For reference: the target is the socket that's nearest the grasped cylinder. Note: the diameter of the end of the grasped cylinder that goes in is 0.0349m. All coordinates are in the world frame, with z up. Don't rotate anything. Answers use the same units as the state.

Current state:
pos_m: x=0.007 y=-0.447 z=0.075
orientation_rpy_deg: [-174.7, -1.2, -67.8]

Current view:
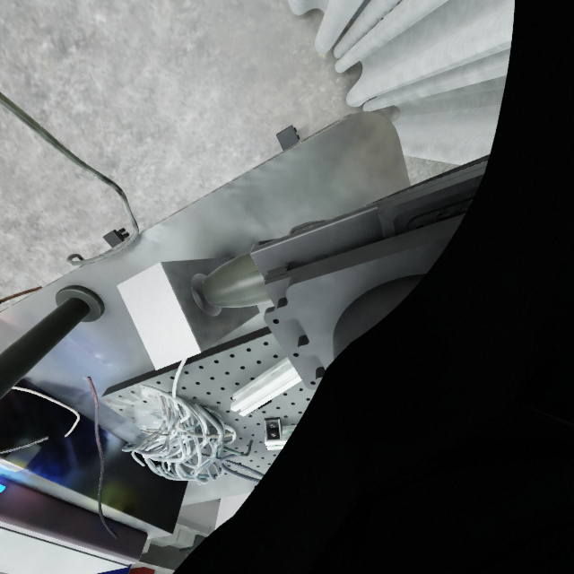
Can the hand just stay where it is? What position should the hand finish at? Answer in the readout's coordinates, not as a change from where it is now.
x=0.007 y=-0.447 z=0.075
